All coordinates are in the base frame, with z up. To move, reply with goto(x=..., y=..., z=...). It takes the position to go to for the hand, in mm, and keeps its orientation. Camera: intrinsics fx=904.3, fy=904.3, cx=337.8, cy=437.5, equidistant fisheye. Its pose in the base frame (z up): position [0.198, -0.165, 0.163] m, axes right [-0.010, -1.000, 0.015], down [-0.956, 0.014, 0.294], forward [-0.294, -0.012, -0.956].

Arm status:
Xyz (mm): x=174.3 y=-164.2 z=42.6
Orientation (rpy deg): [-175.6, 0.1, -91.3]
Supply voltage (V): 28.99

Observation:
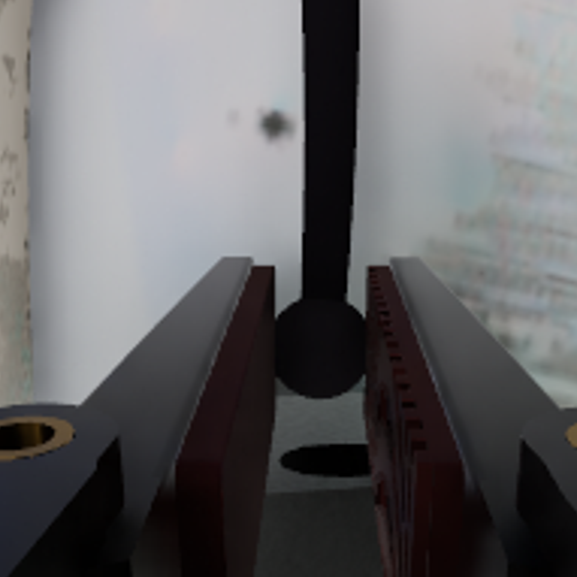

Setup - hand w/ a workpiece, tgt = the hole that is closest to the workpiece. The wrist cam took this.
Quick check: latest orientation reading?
[-175.6, 0.1, -91.3]

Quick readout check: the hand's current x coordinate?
174.3
